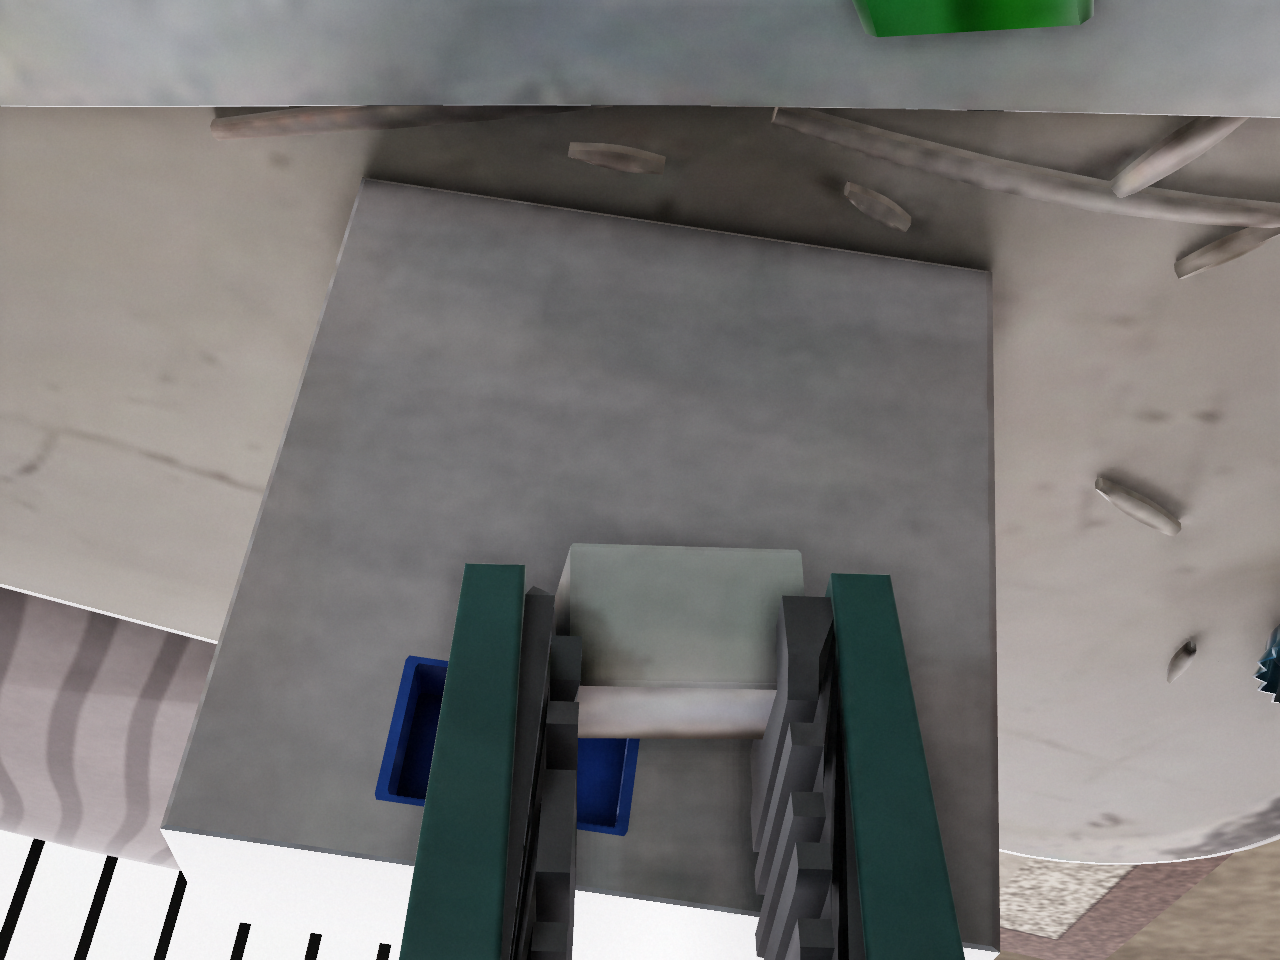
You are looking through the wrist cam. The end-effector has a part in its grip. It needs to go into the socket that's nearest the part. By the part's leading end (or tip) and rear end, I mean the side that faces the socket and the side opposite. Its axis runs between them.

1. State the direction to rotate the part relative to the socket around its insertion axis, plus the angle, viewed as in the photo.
clockwise, 8°

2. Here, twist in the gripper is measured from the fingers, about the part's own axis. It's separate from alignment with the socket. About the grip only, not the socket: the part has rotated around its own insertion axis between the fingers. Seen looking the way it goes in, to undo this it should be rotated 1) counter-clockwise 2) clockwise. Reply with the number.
2

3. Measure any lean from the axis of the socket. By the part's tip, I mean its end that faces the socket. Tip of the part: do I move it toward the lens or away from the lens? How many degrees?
Toward the lens, 3°

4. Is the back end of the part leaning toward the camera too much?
Yes

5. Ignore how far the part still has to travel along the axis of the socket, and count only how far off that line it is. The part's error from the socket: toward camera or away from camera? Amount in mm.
Toward camera, 1.5 mm.

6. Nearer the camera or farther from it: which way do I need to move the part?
Farther from it.

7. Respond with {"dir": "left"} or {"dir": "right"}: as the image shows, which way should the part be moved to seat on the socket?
{"dir": "left"}

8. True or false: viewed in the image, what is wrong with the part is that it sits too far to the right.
True
